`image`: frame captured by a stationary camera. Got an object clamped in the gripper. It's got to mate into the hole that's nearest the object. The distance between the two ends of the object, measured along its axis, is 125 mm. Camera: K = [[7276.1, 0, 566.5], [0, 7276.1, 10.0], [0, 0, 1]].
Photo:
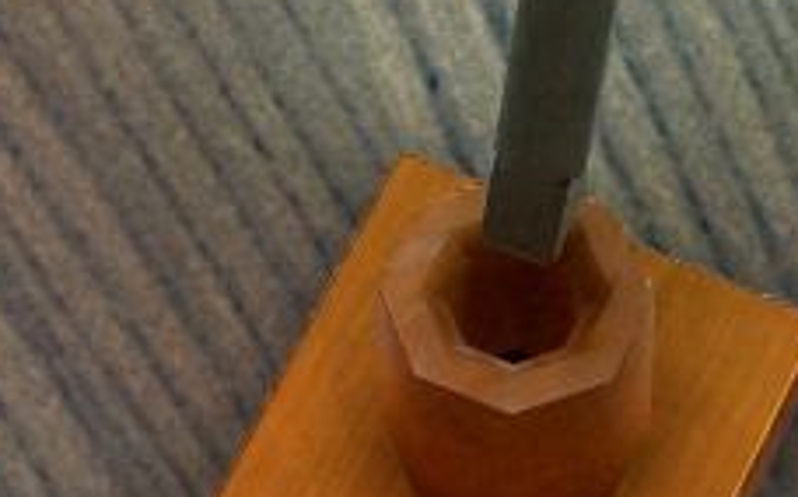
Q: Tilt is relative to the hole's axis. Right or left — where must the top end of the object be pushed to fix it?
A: It must be pushed to the left.

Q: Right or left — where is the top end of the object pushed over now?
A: It is pushed over to the right.

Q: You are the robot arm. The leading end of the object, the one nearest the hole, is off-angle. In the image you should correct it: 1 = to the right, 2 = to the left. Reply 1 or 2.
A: 1

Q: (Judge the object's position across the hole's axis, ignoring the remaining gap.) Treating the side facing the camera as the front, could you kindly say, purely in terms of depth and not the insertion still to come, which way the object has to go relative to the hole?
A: Toward the front

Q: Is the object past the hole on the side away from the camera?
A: Yes

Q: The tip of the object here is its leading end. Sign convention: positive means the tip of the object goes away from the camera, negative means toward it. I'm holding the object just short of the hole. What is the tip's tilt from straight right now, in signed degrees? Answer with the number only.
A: -5

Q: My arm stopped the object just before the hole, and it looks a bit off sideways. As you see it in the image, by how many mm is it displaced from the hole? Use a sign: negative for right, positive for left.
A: -1.2 mm

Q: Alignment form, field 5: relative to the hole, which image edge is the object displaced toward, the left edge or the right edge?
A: Right edge

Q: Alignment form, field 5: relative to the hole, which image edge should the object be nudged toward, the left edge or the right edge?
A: Left edge
